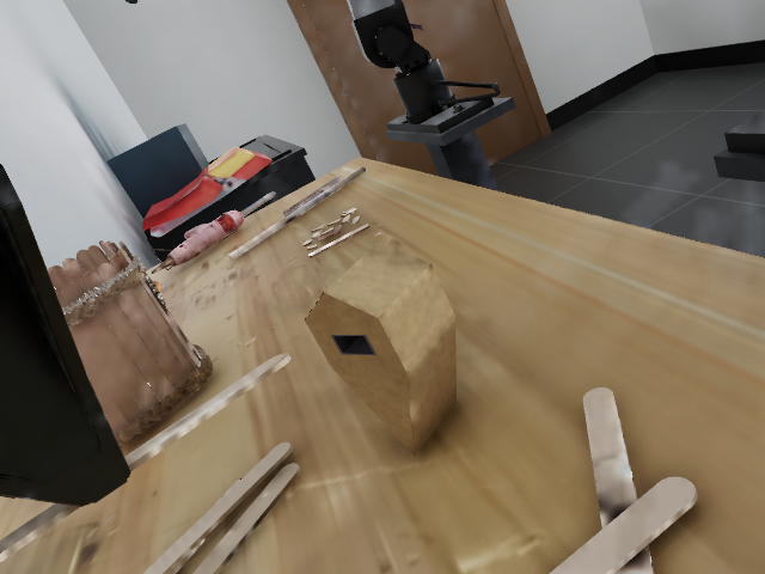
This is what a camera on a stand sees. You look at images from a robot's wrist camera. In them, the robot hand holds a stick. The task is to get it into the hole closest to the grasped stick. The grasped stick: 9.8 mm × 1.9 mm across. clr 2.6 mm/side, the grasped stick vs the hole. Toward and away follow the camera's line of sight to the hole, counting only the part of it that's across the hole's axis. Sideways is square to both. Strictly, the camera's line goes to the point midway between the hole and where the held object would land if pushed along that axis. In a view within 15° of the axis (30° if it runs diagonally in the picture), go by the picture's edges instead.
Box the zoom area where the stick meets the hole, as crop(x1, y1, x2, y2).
crop(190, 260, 420, 490)
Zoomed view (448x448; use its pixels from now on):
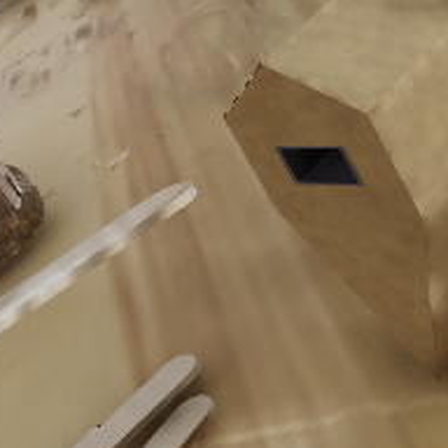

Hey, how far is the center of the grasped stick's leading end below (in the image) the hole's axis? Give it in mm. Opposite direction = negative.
-12.4

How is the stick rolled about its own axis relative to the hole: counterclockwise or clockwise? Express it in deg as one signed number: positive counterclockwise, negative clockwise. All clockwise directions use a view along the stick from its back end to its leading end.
6

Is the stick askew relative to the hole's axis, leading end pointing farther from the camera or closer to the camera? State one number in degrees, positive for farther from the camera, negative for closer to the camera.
-1

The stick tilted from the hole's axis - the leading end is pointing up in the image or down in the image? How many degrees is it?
8° down

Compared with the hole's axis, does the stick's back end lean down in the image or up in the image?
Up

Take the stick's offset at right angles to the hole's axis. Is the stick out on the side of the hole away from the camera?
Yes
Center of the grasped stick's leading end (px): (189, 185)
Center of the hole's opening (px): (318, 165)
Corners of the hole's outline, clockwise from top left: (279, 148), (339, 148), (358, 183), (297, 182)
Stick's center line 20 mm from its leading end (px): (88, 254)
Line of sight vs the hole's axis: 58°
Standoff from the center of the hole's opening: 17.5 mm
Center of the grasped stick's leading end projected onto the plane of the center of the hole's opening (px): (257, 122)
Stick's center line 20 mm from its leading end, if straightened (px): (101, 268)
